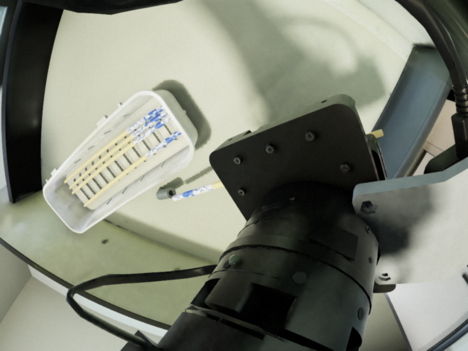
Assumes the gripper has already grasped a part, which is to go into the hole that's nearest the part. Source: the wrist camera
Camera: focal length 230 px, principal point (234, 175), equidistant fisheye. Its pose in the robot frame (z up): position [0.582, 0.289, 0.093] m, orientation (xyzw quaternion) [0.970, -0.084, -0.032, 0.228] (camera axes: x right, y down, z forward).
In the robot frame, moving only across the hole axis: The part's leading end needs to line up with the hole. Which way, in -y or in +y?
+y
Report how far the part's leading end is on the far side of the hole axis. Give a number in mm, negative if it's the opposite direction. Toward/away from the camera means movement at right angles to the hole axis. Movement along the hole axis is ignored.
-1.4
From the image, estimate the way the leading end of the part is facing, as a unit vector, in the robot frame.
[-0.83, -0.36, -0.43]
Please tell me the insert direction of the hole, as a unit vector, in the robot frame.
[-0.76, -0.33, -0.56]
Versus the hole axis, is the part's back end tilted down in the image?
No
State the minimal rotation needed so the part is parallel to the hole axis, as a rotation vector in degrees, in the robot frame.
[3, -8, 0]
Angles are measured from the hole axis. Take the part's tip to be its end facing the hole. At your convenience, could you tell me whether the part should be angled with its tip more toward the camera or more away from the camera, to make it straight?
Away
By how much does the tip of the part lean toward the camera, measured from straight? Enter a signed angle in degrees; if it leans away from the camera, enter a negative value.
6.9°
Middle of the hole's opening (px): (171, 192)
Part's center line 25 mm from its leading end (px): (185, 194)
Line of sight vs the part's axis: 35.6°
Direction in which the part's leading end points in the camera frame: [-0.74, 0.25, 0.62]
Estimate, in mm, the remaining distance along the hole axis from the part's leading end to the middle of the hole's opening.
Hard to tell at this size: about 0 to 12 mm. A closer look would settle it.
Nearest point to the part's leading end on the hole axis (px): (173, 192)
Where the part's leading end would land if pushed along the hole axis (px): (171, 198)
